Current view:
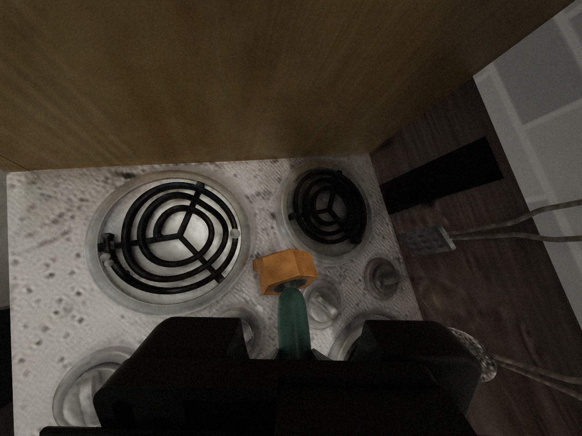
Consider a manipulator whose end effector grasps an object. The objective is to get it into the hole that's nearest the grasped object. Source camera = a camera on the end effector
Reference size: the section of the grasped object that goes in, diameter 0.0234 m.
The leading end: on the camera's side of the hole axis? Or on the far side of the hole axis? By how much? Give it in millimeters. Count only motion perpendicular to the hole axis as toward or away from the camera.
Can't tell exactly from this view: probably between 4 mm to the camera's side and 10 mm to the far side. I'd look again from closer, or from another side.

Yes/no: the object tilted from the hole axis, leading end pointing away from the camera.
yes

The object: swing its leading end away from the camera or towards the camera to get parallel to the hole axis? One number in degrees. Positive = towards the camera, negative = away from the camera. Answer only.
6

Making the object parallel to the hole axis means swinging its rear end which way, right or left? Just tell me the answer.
right

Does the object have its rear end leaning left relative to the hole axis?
yes

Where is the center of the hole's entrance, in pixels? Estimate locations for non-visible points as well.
[290, 286]

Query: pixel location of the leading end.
[290, 287]

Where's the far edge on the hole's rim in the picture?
[291, 290]

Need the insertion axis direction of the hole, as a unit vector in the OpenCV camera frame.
[-0.25, -0.80, 0.54]

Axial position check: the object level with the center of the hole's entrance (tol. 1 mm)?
yes

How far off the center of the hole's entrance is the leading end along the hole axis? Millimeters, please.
1 mm

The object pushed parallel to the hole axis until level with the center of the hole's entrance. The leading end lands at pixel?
[289, 286]

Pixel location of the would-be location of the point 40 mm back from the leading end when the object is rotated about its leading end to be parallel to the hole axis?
[303, 340]
